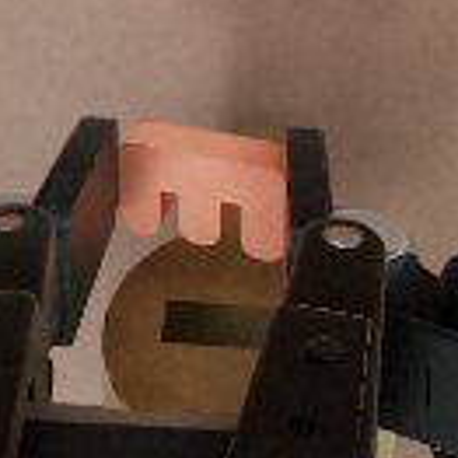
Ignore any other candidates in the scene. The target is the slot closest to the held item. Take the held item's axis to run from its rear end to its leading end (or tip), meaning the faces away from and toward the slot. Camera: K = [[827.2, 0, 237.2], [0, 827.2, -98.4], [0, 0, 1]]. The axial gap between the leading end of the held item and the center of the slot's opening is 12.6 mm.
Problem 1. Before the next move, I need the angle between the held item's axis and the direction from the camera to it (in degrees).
48
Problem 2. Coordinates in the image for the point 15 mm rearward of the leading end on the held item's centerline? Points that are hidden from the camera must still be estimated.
x=207, y=168
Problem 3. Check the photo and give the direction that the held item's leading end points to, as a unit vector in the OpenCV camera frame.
[-0.05, 0.94, 0.34]
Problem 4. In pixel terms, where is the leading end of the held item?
x=205, y=233
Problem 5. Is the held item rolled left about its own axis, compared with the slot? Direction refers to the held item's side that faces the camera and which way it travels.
Yes
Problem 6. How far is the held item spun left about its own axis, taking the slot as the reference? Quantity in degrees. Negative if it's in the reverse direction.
12
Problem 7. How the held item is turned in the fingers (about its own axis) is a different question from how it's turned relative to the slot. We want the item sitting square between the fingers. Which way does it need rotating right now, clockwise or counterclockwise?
It needs rotating counterclockwise, by 12°.
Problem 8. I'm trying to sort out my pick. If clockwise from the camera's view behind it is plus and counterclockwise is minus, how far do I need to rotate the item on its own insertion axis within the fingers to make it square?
-12°
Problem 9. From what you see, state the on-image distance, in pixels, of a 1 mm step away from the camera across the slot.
4.4
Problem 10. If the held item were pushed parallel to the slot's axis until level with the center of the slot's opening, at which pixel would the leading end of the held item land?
x=202, y=286
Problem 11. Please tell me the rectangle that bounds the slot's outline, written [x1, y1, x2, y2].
[160, 299, 347, 355]
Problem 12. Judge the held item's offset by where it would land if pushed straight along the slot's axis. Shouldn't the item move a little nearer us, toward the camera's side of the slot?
Yes
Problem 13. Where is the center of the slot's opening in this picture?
x=254, y=326
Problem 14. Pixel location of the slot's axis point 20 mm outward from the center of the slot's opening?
x=261, y=239
